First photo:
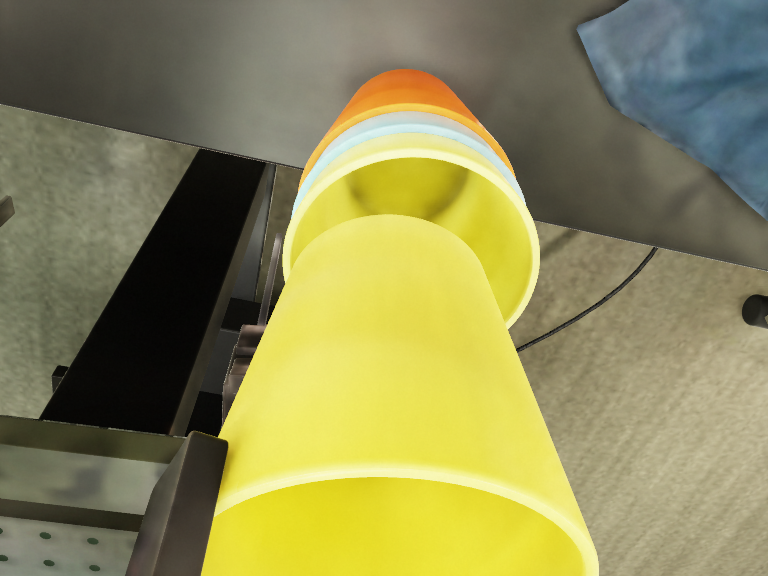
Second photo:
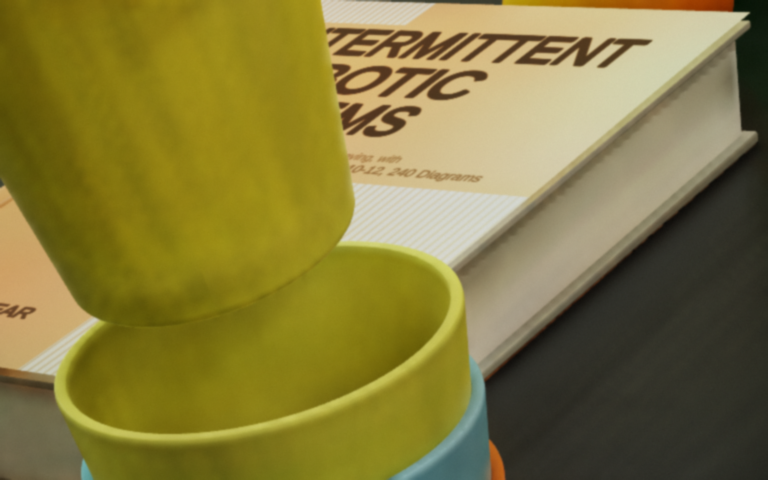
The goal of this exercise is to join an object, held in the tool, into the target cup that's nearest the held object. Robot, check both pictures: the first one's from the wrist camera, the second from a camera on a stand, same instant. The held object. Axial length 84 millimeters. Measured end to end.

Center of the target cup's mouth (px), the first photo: [410, 271]
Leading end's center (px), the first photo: [387, 292]
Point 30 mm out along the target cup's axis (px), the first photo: [413, 331]
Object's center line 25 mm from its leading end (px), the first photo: [386, 357]
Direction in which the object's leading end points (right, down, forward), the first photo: [0.01, -0.65, 0.76]
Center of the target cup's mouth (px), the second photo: [257, 333]
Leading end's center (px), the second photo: [214, 247]
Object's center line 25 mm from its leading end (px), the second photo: [172, 133]
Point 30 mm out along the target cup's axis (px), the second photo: [218, 188]
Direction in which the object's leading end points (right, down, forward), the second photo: [0.28, 0.83, 0.47]
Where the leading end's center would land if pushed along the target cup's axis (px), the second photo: [235, 324]
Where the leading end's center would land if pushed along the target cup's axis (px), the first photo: [387, 262]
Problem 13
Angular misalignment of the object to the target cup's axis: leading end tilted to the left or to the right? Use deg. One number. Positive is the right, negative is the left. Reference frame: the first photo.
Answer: +0.6
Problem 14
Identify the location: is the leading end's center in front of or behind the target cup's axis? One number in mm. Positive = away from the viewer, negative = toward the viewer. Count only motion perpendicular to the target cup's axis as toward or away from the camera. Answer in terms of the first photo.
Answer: -3.2
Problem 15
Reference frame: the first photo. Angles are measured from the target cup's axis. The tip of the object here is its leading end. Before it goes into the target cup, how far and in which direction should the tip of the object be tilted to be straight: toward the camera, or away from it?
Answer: 7.0° away from the camera
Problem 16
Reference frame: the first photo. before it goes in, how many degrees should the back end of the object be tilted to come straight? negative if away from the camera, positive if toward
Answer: +7.0°
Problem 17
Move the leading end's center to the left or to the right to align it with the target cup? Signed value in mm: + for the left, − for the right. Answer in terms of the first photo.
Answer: -7.0
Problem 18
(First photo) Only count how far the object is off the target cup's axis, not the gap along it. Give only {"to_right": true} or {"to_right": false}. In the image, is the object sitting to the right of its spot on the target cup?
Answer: {"to_right": false}
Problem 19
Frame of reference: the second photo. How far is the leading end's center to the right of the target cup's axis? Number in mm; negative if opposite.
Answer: -3.5
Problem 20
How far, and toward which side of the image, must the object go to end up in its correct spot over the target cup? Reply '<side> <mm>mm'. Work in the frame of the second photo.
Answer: right 3.5mm
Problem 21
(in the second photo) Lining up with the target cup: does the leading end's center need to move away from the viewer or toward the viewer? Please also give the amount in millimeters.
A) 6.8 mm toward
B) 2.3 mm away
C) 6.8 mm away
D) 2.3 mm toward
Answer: A
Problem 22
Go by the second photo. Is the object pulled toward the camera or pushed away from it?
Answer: pushed
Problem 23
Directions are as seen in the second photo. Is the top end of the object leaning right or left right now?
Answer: Left
